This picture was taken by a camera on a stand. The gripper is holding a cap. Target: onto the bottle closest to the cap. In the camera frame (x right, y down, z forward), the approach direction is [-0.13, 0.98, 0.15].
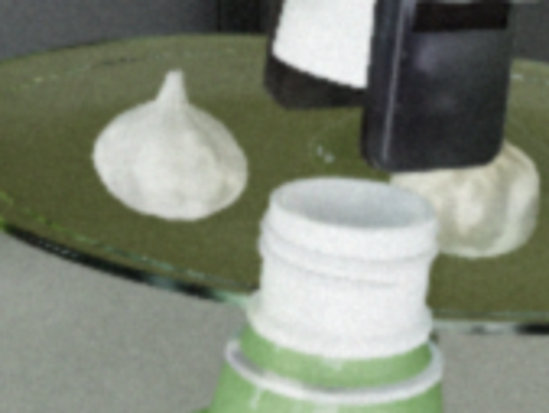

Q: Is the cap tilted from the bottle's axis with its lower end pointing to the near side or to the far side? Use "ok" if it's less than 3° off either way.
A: near side

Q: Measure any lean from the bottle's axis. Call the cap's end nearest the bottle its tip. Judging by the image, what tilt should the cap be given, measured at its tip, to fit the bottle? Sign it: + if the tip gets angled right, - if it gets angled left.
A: 6°

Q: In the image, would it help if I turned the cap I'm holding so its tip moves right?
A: Yes
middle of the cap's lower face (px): (368, 71)
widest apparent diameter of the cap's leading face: 195 px
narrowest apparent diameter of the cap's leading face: 33 px
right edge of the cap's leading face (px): (464, 92)
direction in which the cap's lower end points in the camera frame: [-0.24, 0.97, 0.06]
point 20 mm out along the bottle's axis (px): (369, 77)
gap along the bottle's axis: 20.9 mm
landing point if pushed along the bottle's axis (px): (353, 201)
